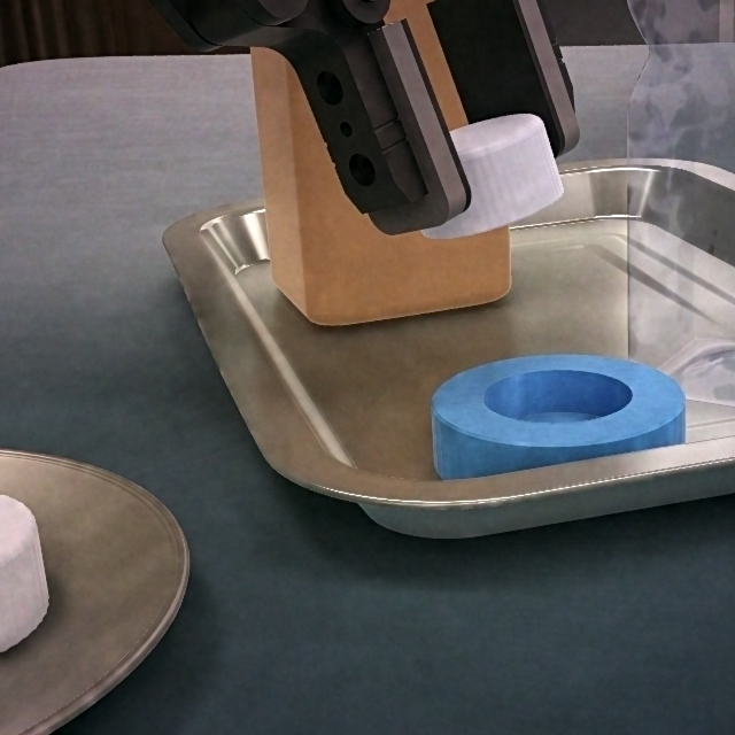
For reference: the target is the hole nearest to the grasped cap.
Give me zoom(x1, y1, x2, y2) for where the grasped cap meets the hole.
zoom(250, 100, 700, 550)
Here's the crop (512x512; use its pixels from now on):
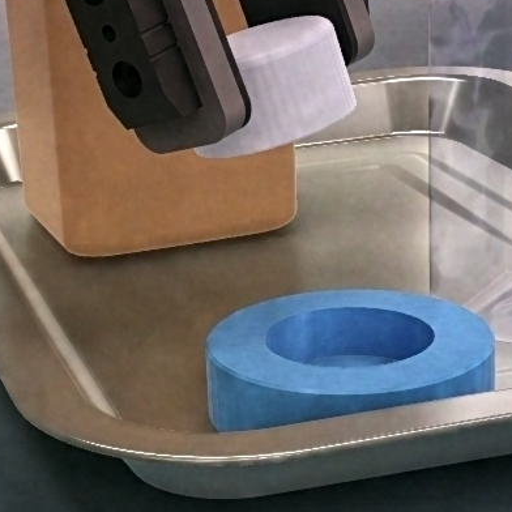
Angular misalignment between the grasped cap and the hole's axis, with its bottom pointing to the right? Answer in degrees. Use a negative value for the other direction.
+14
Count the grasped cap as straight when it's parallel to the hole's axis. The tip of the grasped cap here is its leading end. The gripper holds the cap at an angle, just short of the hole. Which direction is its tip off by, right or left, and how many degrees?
Right, 14 degrees
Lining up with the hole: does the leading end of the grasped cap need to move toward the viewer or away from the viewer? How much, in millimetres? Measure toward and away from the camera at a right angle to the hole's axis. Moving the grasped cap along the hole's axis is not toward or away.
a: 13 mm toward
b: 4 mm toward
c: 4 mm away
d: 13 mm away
b
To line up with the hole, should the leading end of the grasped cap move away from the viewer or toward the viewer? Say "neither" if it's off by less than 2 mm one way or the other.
toward
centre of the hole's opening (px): x=348, y=336
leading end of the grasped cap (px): x=275, y=127
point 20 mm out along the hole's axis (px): x=346, y=229
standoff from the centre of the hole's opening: 38 mm
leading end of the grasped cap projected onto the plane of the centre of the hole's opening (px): x=282, y=329
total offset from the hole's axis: 12 mm
